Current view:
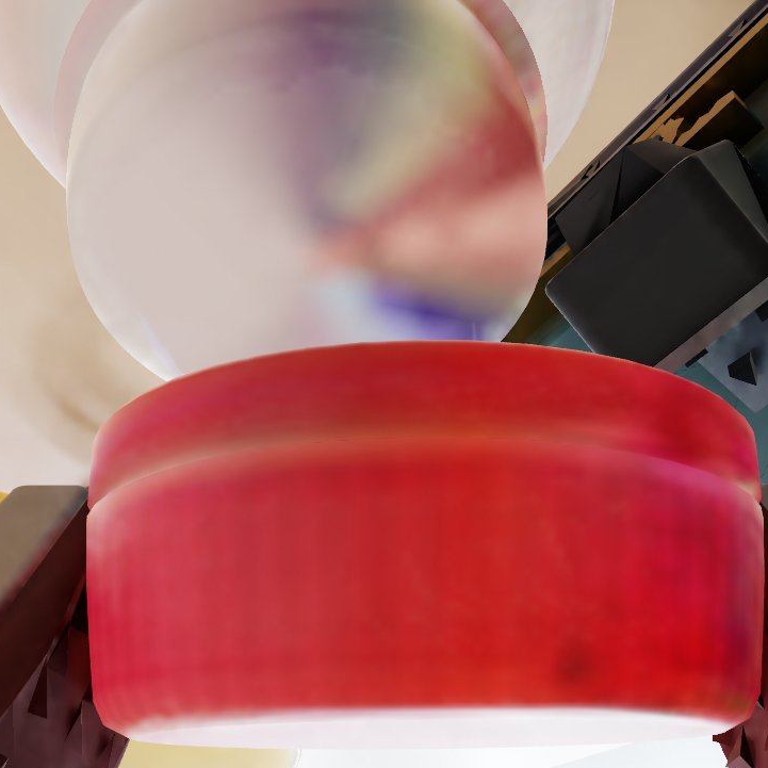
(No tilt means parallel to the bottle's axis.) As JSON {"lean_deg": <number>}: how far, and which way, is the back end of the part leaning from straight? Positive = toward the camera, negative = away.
{"lean_deg": -22}
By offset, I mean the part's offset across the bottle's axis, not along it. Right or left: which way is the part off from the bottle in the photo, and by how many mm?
Right, 6 mm
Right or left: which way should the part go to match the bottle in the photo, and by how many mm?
Left, 6 mm
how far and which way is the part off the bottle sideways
6 mm right
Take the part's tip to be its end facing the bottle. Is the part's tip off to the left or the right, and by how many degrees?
The right, 6°
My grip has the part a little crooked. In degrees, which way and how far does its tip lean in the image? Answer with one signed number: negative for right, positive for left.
-6°
